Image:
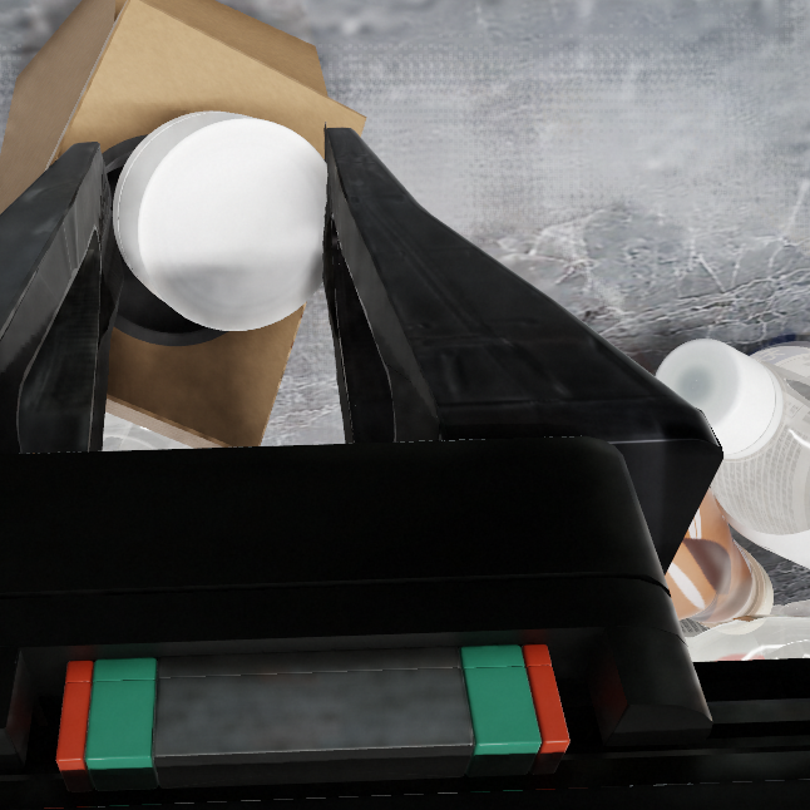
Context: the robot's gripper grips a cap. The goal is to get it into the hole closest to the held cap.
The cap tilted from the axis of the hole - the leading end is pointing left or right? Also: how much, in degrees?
0°
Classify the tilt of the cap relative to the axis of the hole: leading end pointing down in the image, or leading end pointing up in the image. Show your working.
Leading end at (210, 209)
10 mm back along its center line: (229, 219)
If it were straight, that would be at (232, 192)
The difference has a component of 25.4 px down in the image
At about 6.49 px/mm, that's 25.4 / 6.49 = 3.9 mm
Its tail end leans asin(3.9 / 10) = 23° that way, so its leading end points up in the image
So: up
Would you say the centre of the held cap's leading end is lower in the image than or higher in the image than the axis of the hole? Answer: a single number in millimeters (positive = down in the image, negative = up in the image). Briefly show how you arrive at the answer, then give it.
Leading end at (210, 209), hole at (173, 236)
Gap along the axis ≈ 19.4 mm
Pushed straight in, it lands at (174, 238)
Its miss has a component of 2.1 px down in the image
Scale that way ≈ 5.56 px/mm
Offset = 2.1 / 5.56 = 0.4 mm
So: +0.4
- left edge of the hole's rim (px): (77, 226)
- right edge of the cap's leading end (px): (301, 220)
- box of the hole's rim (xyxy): [77, 145, 263, 332]
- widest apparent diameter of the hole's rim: 193 px
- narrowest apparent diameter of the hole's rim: 180 px
